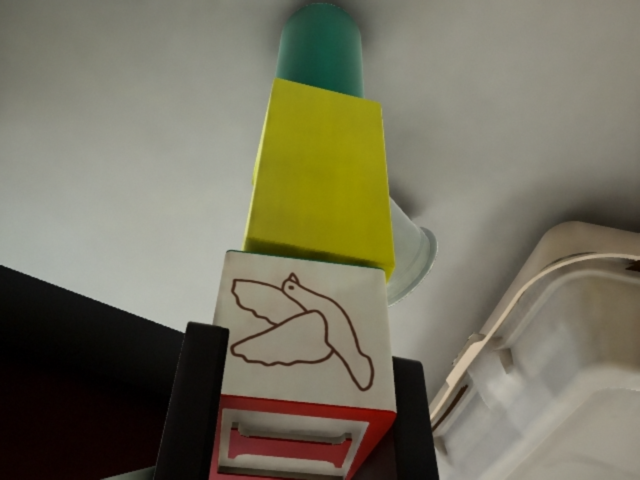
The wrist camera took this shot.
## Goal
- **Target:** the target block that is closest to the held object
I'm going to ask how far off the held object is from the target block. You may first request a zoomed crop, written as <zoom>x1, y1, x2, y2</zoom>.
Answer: <zoom>140, 110, 510, 480</zoom>
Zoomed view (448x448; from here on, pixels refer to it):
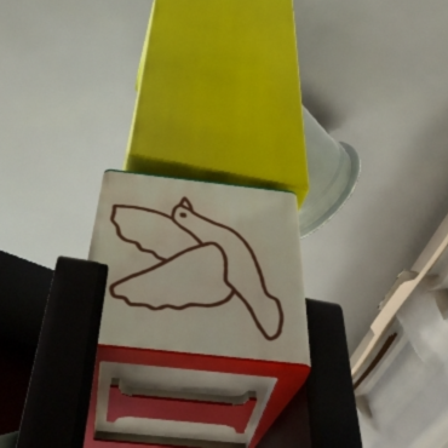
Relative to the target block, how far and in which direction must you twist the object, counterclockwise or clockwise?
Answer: Twist it 5° clockwise.
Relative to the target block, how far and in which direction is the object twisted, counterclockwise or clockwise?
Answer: It's twisted 5° counterclockwise.
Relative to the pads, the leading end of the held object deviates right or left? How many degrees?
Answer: 1° right
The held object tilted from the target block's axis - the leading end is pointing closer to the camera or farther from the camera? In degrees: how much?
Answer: 0°
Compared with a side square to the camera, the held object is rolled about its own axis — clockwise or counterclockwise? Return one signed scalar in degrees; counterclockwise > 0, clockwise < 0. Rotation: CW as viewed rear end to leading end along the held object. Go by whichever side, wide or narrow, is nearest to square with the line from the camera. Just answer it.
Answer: -5
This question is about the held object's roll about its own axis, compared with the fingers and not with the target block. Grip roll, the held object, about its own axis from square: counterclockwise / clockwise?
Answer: counterclockwise
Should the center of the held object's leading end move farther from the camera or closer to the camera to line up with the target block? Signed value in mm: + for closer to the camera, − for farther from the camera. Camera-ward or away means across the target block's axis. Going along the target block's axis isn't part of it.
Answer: -0.4
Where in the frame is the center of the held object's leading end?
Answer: (189, 240)
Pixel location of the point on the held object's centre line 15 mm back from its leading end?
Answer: (185, 318)
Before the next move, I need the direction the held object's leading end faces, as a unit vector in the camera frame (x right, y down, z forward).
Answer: [0.02, -0.70, 0.72]
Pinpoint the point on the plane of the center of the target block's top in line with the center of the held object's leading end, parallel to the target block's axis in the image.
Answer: (190, 229)
